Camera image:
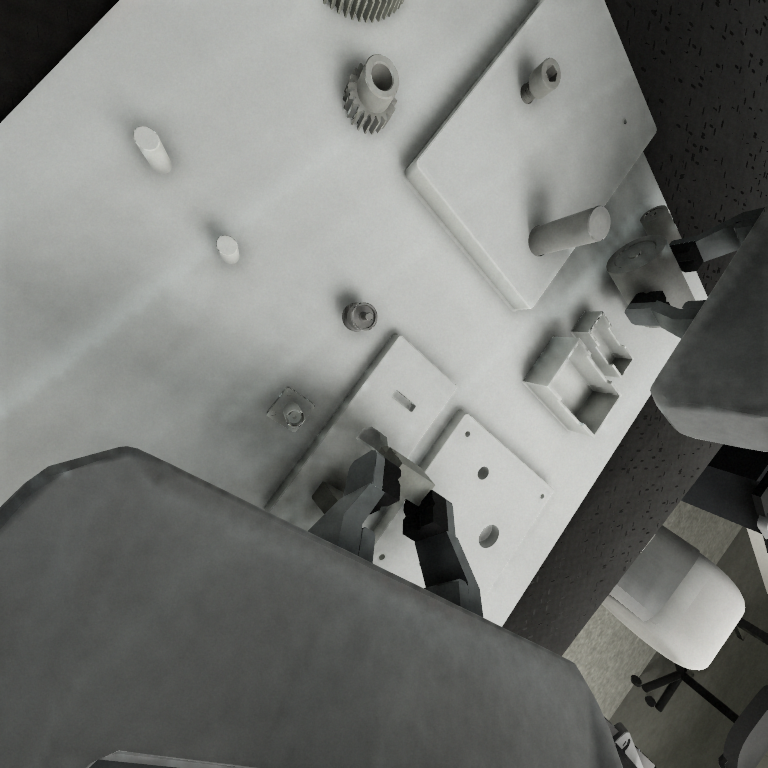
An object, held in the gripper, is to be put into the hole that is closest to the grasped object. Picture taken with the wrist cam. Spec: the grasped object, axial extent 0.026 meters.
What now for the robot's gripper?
Tilt the object's rear end 4° right and 4° up in the image, pivoting on its leading end. Move the object 3 mm left and 5 mm up in the image. Then guide it straight in.

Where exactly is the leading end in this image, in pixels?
[391, 457]

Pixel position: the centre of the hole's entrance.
[374, 439]

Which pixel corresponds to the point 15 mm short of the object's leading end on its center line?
[401, 472]

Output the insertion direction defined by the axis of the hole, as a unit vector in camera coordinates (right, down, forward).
[-0.38, -0.17, 0.91]

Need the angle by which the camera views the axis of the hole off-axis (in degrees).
29

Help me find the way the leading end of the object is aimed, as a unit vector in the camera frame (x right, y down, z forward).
[-0.31, -0.25, 0.92]

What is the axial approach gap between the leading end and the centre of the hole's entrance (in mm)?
15

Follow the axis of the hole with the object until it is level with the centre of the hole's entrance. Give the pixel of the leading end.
[380, 446]

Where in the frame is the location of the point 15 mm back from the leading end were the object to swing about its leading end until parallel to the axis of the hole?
[403, 469]

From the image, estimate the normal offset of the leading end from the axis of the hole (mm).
6
